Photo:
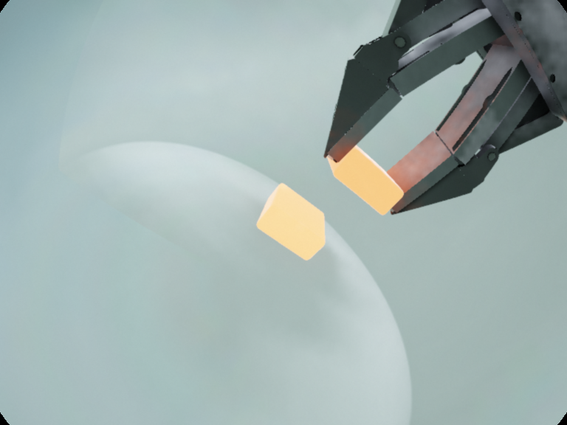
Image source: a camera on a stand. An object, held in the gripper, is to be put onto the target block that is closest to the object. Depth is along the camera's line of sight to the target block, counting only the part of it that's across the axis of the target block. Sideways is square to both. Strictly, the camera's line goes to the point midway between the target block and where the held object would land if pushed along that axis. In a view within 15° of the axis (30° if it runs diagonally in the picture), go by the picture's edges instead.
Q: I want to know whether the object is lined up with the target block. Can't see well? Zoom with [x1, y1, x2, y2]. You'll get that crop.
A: [230, 130, 410, 310]
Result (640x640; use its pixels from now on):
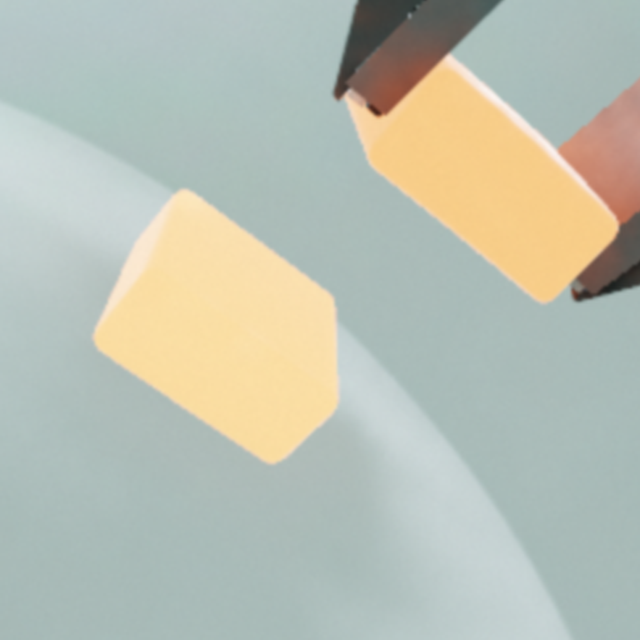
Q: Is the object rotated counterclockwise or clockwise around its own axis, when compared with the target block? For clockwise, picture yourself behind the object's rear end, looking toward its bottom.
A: Counterclockwise
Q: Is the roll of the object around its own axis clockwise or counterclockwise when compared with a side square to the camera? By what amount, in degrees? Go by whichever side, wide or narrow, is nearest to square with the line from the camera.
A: 23° counterclockwise
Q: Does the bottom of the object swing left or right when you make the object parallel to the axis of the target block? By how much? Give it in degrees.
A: 0°
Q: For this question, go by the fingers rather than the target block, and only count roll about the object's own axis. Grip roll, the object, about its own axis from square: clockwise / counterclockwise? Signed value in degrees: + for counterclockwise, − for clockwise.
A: 2
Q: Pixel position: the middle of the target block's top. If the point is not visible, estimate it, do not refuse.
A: x=257, y=284
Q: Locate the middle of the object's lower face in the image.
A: x=436, y=192
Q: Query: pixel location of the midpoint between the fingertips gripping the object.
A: x=477, y=140
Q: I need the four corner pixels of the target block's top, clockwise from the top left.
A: x=184, y=181, x=338, y=296, x=344, y=406, x=149, y=268
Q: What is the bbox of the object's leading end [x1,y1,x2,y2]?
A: [337, 90, 546, 313]
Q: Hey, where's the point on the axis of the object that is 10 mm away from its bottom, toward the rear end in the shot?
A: x=487, y=137
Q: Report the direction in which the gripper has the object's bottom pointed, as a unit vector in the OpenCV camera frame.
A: [-0.59, 0.69, 0.43]
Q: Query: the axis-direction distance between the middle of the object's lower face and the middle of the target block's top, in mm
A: 25.9
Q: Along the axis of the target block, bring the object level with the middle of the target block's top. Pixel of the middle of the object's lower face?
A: x=311, y=324
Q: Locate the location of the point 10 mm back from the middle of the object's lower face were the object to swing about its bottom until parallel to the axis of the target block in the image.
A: x=487, y=137
